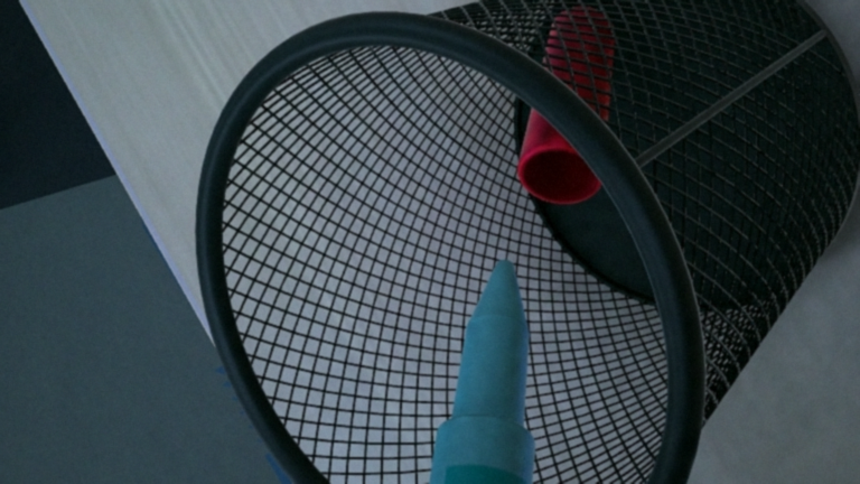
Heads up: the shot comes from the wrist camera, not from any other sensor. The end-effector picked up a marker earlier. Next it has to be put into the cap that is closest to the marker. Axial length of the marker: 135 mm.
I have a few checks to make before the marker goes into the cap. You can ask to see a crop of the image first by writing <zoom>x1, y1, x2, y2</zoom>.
<zoom>420, 40, 730, 350</zoom>
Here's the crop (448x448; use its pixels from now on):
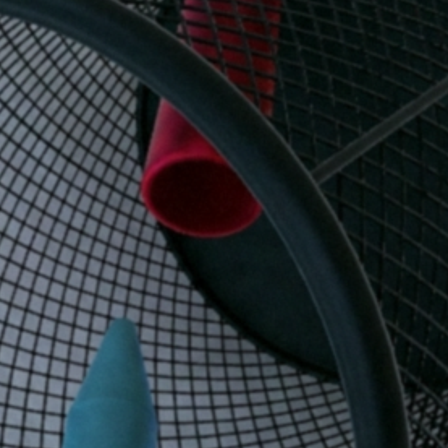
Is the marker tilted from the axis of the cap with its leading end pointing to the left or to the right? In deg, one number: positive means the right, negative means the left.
-4
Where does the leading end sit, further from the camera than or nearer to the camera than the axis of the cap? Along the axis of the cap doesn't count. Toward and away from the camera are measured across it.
further
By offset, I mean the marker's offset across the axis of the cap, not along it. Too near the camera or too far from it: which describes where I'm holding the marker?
Too far from it.
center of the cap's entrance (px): (201, 197)
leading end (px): (123, 323)
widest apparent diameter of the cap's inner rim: 105 px
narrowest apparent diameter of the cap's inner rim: 71 px
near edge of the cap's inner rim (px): (208, 160)
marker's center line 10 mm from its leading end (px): (116, 388)
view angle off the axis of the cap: 47°
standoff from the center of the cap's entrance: 20.6 mm
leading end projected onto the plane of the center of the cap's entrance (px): (146, 203)
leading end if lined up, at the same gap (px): (182, 318)
